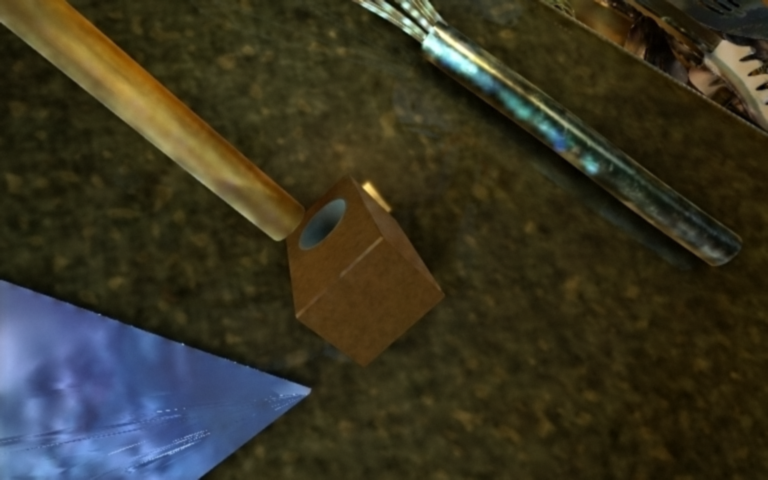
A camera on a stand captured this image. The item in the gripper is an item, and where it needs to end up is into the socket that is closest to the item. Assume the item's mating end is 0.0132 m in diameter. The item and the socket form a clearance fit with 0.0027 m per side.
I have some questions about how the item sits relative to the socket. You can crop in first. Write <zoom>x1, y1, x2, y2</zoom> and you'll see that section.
<zoom>180, 40, 450, 310</zoom>
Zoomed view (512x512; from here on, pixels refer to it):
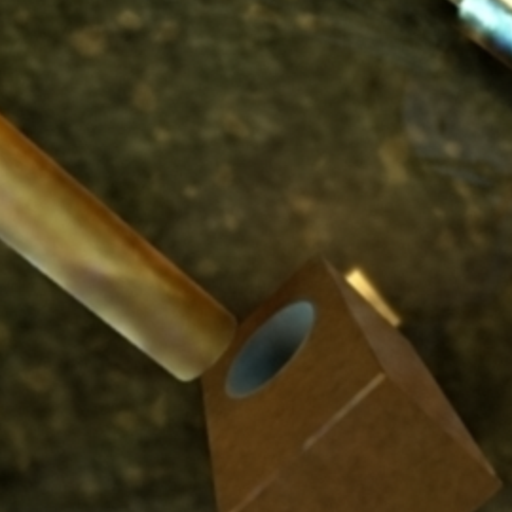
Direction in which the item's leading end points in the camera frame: [0.64, 0.59, 0.49]

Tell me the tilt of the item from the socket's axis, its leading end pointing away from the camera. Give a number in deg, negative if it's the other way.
+1
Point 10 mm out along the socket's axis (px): (223, 306)
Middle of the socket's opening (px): (270, 347)
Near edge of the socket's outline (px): (288, 361)
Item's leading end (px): (212, 352)

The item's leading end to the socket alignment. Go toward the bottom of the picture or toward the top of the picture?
Up

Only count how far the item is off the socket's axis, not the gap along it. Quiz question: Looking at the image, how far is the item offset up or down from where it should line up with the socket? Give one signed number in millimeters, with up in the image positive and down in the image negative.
-7 mm

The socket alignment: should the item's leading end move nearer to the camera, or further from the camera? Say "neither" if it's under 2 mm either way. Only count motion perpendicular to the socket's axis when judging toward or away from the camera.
Nearer

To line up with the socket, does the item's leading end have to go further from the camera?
No

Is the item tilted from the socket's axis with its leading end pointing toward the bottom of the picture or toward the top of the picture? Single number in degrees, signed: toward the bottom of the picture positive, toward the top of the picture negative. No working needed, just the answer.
-1
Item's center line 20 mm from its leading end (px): (113, 270)
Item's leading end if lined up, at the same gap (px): (247, 327)
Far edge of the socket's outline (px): (253, 335)
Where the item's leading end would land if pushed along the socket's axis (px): (235, 371)
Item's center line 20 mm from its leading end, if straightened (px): (113, 269)
